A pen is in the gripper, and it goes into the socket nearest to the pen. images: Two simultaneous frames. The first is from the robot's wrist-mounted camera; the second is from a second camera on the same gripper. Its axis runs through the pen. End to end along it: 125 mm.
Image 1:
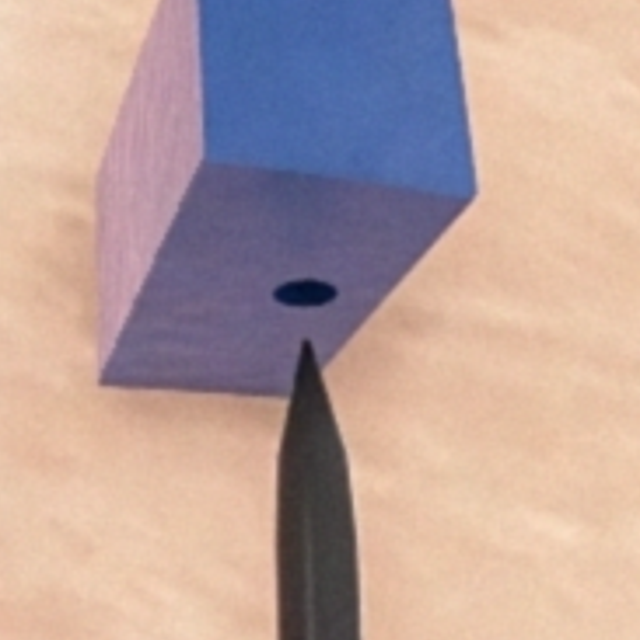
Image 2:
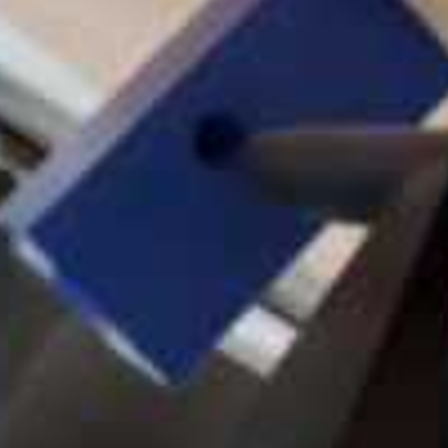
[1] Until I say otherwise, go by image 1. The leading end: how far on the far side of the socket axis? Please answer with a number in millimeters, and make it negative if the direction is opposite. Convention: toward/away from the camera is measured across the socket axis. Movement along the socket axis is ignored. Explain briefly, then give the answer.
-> Image 1: leading end at [306, 340], socket at [305, 293]
Image 2: leading end at [229, 165], socket at [220, 141]
Let g be the gap along the axis, d the offset away from image 1's camera, and s the offset to the right in image 1
s ≈ -0.2 mm
In image 1 it looks 5.3 mm out along the axis: 0.89 g + 0.45 d = 5.3
In image 2 it looks 2.8 mm across the axis (down is positive): -0.91 d - 0.42 s = 2.8
Solving: g = 7.5 mm, d = -3.0 mm
Answer: -3.0
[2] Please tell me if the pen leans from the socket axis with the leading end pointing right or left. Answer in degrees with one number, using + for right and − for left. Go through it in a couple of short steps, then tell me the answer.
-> Leading end at [306, 340]
30 mm back along its center line: [317, 602]
If it were straight, that would be at [320, 602]
The difference has a component of 2.2 px left
At about 9.67 px/mm, that's 2.2 / 9.67 = 0.2 mm
Its back end leans asin(0.2 / 30) = 0° that way
Answer: 0
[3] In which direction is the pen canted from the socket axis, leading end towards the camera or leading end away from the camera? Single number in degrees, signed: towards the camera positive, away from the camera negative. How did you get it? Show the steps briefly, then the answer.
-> Leading end at [306, 340]
30 mm back along its center line: [317, 602]
If it were straight, that would be at [320, 602]
The difference has a component of 0.1 px away from the camera
At about 2.18 px/mm, that's 0.1 / 2.18 = 0.0 mm
Its back end leans asin(0.0 / 30) = 0° that way
Answer: 0
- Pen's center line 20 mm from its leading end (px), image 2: [288, 170]
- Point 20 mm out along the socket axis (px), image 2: [274, 143]
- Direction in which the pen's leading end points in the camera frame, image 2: [-0.26, 0.07, 0.96]
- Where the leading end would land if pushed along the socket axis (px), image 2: [211, 163]
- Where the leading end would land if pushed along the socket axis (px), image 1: [303, 281]
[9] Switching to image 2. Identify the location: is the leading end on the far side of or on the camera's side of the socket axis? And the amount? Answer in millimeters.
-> 1.1 mm to the camera's side
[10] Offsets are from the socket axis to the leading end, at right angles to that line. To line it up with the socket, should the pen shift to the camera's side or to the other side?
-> the other side
